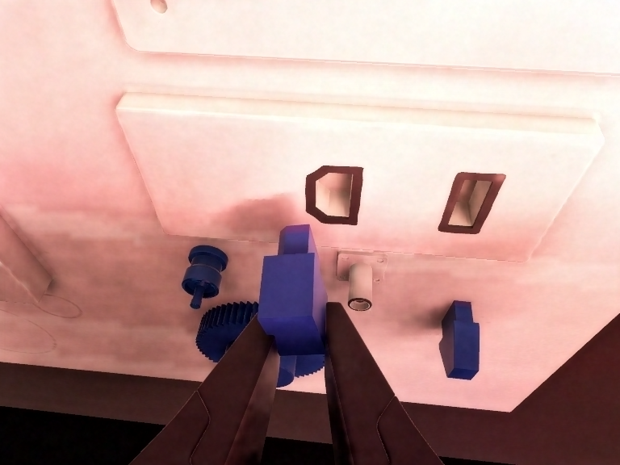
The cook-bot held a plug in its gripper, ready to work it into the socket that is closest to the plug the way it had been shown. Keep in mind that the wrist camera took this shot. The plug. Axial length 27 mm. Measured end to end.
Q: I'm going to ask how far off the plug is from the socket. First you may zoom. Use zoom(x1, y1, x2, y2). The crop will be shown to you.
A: zoom(210, 80, 470, 340)
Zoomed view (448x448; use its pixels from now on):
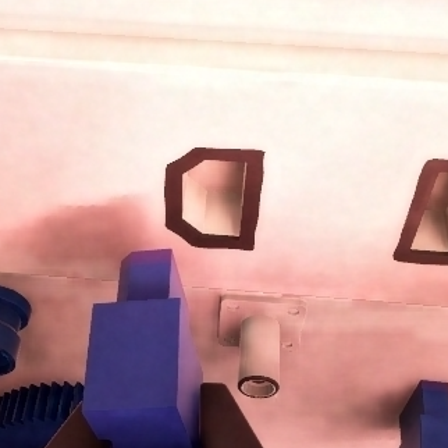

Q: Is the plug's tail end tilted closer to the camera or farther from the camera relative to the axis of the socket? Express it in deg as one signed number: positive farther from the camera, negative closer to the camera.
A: 1.2

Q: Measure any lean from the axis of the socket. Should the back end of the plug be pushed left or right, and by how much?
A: Left, 3.8°

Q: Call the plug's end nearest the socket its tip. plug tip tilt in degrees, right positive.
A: -3.8

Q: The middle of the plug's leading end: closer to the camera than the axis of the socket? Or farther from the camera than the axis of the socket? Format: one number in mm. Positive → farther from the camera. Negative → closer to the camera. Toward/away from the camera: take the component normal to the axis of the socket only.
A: 3.4

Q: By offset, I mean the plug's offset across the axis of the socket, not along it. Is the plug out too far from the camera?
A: Yes

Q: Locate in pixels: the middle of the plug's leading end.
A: [155, 283]

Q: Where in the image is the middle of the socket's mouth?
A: [212, 201]

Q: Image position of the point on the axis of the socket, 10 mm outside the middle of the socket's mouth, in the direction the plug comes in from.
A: [208, 248]

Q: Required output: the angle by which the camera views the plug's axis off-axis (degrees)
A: 54.5

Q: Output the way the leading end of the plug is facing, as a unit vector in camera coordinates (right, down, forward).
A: [0.03, -0.80, 0.60]

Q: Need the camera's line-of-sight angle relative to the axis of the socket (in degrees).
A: 46.8

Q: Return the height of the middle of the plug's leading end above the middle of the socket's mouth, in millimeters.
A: 15.4

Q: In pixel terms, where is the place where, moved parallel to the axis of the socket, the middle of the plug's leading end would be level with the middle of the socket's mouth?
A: [166, 210]

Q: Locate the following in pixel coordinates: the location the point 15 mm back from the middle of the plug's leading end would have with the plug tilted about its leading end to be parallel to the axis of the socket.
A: [143, 367]

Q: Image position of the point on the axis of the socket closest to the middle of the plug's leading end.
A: [205, 275]
